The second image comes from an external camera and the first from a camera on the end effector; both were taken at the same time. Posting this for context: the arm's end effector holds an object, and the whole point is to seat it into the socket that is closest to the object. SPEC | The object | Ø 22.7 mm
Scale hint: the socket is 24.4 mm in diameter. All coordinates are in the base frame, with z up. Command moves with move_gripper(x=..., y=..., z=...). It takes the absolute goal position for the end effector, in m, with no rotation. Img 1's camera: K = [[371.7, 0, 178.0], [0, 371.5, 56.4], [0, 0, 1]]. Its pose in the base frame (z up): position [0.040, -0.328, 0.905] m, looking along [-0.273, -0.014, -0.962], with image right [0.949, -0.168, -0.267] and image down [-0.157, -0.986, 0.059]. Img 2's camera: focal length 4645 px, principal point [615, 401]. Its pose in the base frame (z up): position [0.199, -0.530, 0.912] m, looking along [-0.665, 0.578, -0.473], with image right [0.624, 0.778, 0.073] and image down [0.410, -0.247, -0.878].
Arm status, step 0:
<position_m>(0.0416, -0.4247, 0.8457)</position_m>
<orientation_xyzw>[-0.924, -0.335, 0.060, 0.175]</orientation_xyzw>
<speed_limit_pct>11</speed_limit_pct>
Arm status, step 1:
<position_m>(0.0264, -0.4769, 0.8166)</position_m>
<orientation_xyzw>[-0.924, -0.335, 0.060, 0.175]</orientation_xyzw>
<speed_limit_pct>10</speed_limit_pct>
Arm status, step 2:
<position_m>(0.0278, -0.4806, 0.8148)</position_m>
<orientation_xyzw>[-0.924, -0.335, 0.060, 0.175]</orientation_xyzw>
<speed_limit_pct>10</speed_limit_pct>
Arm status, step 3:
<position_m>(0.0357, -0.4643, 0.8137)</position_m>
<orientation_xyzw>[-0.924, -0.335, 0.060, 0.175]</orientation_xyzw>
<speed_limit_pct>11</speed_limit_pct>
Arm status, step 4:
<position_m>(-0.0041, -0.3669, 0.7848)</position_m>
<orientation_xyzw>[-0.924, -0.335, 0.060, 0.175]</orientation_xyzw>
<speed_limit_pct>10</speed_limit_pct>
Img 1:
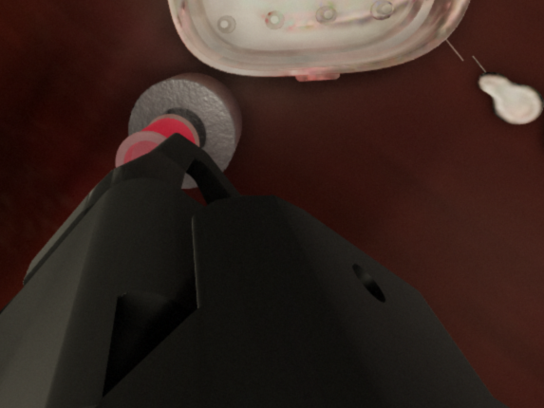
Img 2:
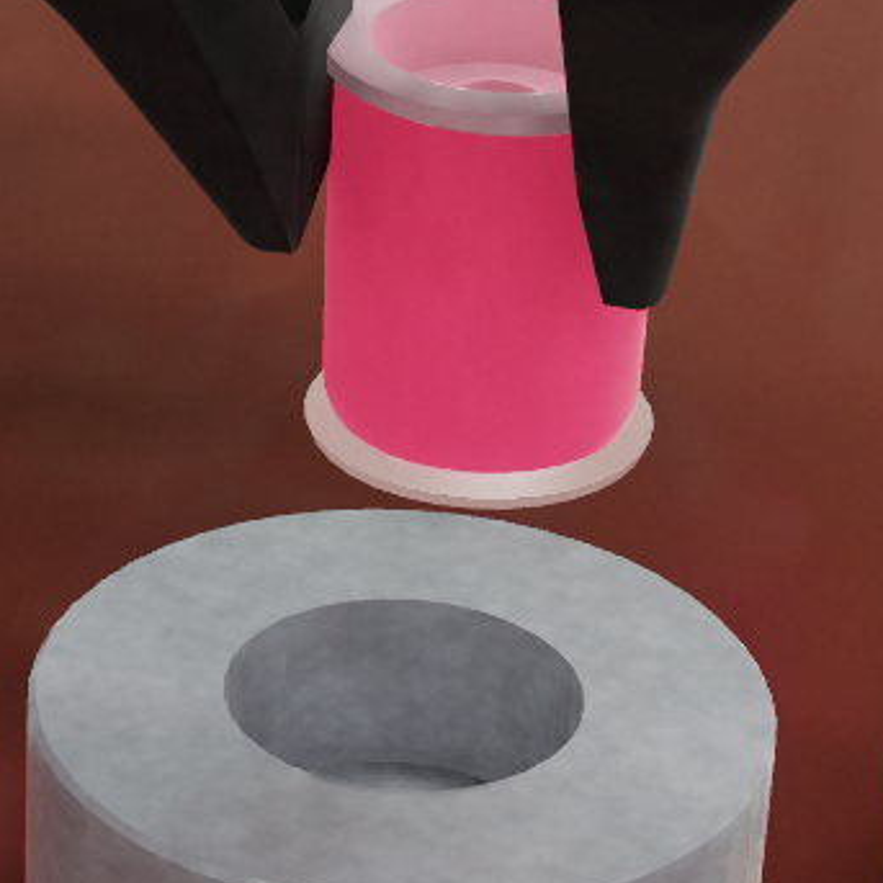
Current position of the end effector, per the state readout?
(-0.0041, -0.3669, 0.7848)
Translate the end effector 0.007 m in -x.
move_gripper(x=-0.0111, y=-0.3669, z=0.7848)
